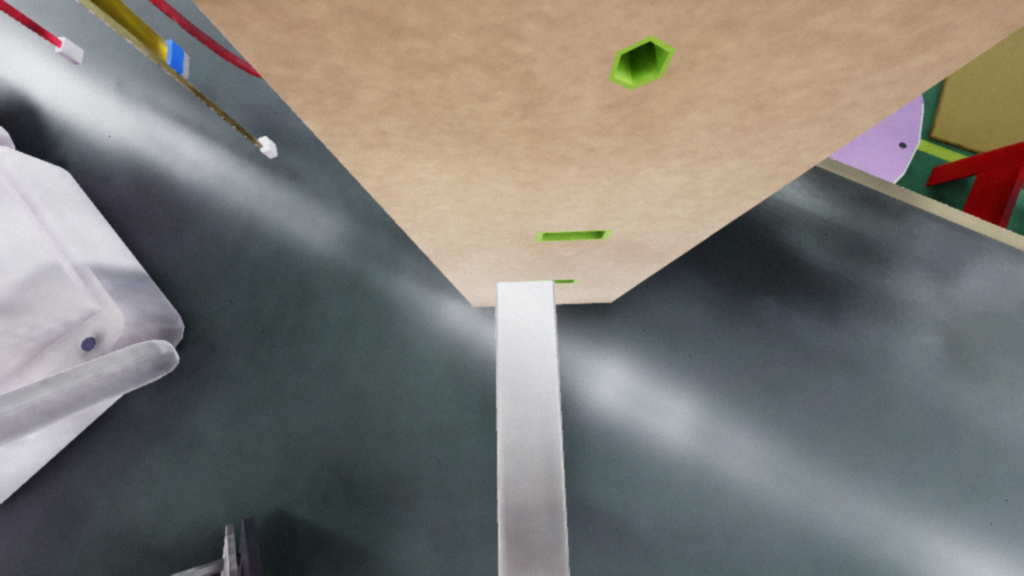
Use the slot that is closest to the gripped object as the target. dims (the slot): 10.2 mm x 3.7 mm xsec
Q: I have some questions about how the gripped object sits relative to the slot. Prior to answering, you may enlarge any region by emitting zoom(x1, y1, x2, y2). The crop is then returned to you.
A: zoom(300, 40, 740, 480)
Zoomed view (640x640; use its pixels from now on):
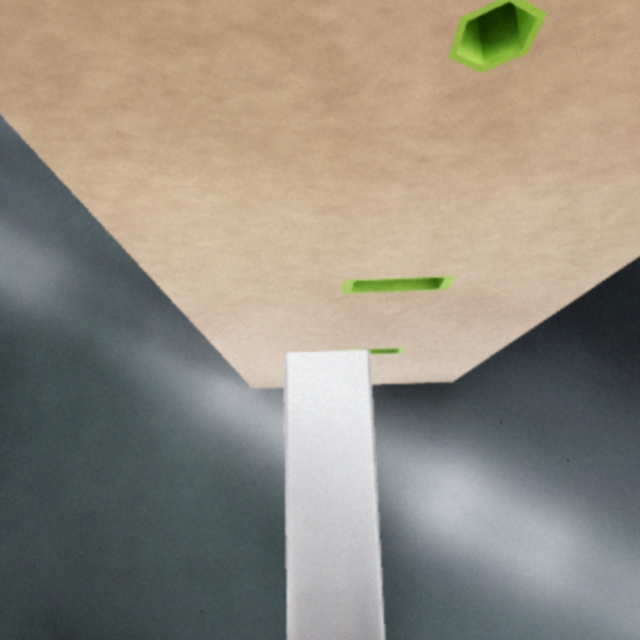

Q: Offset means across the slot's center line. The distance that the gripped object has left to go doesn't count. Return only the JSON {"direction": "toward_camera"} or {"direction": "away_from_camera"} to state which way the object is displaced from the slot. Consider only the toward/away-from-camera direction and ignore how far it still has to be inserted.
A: {"direction": "toward_camera"}

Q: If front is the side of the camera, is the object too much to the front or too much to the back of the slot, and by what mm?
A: Too much to the front, 6.9 mm.

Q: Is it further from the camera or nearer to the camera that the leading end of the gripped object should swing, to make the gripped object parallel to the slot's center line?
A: Further

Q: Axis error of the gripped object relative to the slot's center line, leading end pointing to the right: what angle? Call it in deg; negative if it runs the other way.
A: 1

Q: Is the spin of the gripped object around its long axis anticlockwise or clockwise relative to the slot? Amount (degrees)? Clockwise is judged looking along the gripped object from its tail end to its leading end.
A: 2 deg anticlockwise

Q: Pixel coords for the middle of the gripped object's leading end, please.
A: [327, 352]

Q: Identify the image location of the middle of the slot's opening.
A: [397, 285]

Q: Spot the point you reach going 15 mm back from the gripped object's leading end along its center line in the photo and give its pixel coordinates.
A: [330, 508]

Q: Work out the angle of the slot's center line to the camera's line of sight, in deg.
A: 70

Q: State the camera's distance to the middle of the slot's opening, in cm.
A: 5.9 cm

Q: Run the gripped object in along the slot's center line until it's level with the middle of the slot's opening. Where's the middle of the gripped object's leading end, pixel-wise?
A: [323, 266]
